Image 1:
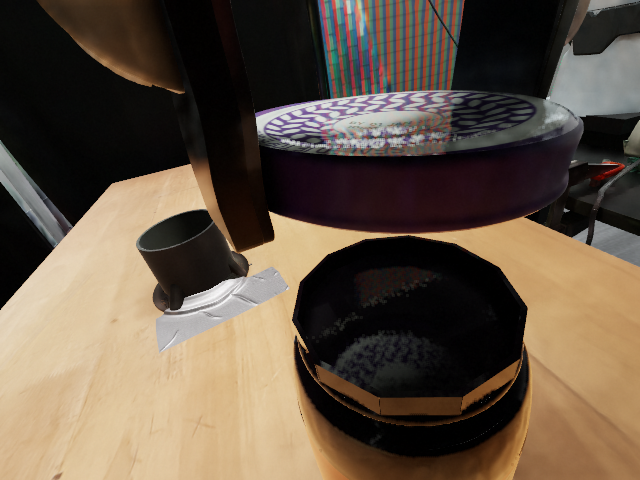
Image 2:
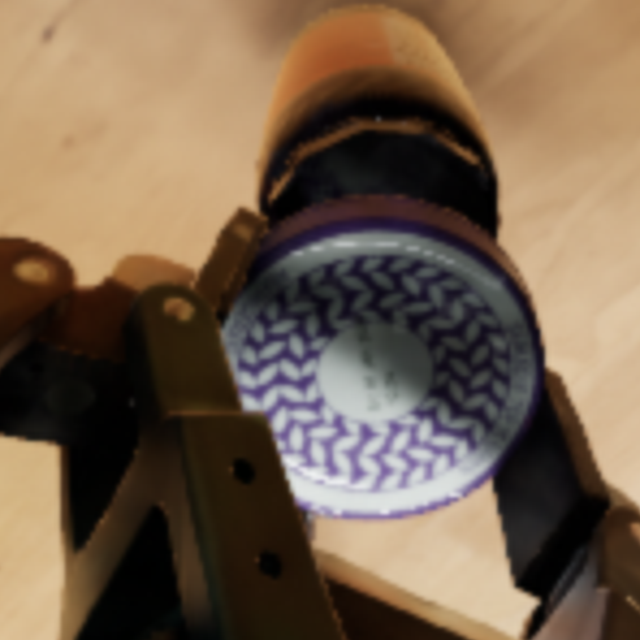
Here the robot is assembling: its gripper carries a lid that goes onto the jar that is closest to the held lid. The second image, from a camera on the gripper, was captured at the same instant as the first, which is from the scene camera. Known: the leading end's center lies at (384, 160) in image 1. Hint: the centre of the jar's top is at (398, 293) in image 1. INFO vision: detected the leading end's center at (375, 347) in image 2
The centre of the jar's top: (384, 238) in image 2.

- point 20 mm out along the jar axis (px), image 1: (396, 231)
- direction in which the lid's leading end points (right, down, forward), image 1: [0.06, 0.85, 0.53]
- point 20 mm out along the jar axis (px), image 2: (390, 284)
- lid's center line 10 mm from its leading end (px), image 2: (375, 378)
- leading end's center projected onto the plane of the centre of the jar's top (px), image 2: (368, 252)
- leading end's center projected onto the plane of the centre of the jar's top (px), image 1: (389, 280)

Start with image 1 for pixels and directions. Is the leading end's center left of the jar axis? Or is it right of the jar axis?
left

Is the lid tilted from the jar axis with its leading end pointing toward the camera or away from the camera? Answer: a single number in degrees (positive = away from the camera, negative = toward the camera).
-1

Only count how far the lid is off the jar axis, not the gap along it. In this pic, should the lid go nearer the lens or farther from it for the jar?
Nearer

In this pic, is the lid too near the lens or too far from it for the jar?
Too far

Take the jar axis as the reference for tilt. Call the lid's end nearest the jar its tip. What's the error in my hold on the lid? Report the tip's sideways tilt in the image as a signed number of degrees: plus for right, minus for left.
-6°

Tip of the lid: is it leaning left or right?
Left.

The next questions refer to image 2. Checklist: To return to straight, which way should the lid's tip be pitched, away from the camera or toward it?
The tip should be pitched 5° toward the camera.

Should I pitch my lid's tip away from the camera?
No.

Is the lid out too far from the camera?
Yes

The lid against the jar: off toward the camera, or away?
away
